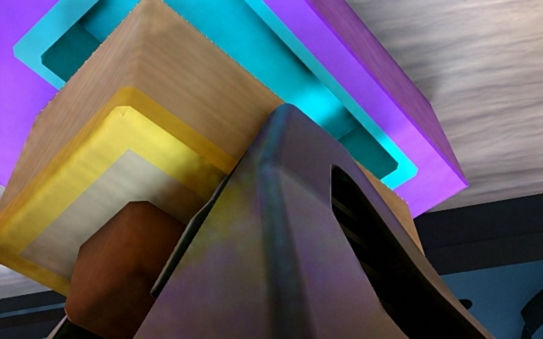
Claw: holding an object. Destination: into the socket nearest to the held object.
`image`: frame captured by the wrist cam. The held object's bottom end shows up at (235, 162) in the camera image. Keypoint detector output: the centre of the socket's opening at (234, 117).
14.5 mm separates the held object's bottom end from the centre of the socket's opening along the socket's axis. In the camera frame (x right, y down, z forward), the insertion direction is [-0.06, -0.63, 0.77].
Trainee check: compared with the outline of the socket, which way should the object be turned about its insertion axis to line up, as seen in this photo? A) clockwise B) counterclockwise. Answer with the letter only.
A
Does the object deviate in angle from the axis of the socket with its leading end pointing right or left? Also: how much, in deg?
right, 1°
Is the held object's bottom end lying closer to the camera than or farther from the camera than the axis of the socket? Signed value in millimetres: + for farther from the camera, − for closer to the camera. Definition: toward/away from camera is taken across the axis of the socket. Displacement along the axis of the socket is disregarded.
0
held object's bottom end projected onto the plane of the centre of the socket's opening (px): (234, 118)
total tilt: 1°
